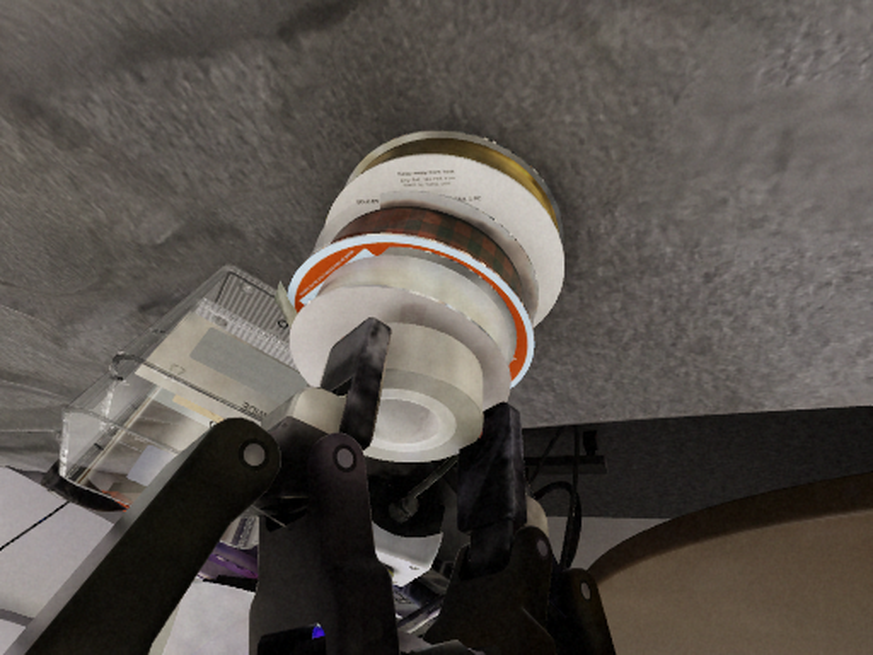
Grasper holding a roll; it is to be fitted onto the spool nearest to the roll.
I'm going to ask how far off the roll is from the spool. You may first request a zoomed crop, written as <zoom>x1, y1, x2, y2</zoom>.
<zoom>230, 150, 680, 600</zoom>
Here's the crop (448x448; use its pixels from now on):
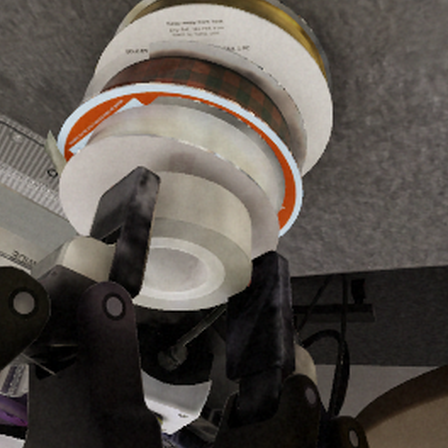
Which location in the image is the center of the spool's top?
[166, 221]
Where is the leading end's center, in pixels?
[173, 224]
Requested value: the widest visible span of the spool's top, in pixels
227
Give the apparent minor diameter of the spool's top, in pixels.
134
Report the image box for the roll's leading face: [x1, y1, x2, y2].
[95, 171, 251, 266]
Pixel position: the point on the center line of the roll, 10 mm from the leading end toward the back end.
[170, 249]
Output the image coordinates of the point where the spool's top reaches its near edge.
[190, 144]
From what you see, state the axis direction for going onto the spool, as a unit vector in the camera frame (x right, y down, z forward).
[0.20, -0.71, 0.67]
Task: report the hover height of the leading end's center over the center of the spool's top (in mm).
6.9
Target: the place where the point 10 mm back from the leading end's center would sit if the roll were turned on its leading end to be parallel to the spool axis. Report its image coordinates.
[166, 248]
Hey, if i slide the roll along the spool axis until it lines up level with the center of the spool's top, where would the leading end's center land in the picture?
[178, 209]
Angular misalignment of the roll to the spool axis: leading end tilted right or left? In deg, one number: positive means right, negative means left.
-8
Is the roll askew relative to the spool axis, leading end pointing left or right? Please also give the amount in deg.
8° left
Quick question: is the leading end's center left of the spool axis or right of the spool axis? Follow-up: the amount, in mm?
2.7 mm right
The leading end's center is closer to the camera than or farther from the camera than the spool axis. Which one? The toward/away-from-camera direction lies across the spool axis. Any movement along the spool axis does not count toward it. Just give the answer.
Closer
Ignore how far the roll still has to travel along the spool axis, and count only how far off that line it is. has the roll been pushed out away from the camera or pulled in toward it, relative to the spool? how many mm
pulled in toward the camera, 9.0 mm
